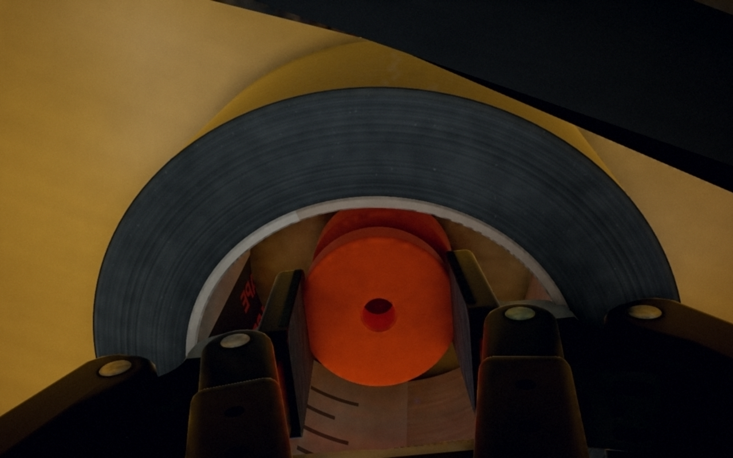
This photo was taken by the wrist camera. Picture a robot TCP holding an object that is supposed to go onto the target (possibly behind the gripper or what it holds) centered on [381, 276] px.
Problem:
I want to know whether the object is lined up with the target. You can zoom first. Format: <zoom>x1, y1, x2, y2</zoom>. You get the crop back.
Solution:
<zoom>300, 208, 550, 458</zoom>
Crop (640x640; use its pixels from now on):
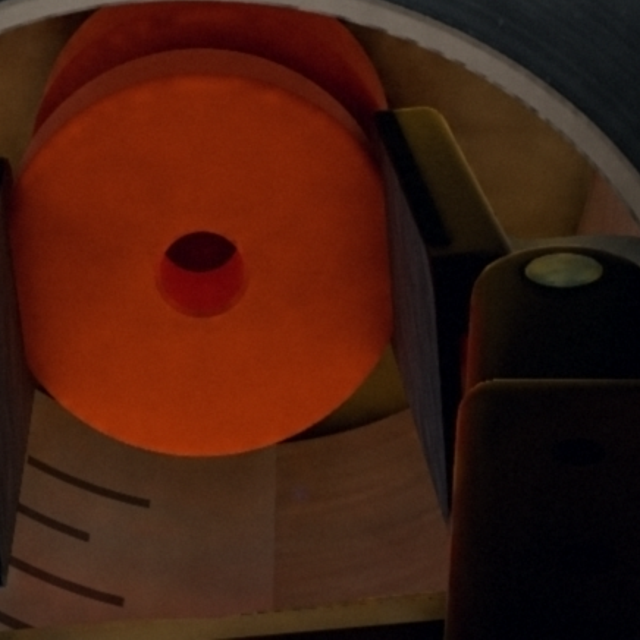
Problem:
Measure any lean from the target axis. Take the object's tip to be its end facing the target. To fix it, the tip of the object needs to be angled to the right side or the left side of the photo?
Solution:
It needs to be angled to the right side.
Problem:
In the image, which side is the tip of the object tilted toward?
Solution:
Left
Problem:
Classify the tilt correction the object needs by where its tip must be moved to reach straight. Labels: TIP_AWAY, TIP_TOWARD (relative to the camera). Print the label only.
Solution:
TIP_TOWARD
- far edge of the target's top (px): (193, 329)
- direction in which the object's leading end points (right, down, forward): [-0.01, -0.25, 0.97]
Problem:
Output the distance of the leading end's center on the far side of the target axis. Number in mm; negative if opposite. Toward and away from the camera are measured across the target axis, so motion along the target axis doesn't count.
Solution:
0.3
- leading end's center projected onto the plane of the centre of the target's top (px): (205, 178)
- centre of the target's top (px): (209, 176)
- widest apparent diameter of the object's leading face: 387 px
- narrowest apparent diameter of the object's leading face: 361 px
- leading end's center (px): (199, 233)
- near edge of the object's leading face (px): (216, 46)
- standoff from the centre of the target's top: 10.5 mm
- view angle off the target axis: 29 degrees
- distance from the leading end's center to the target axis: 0.5 mm
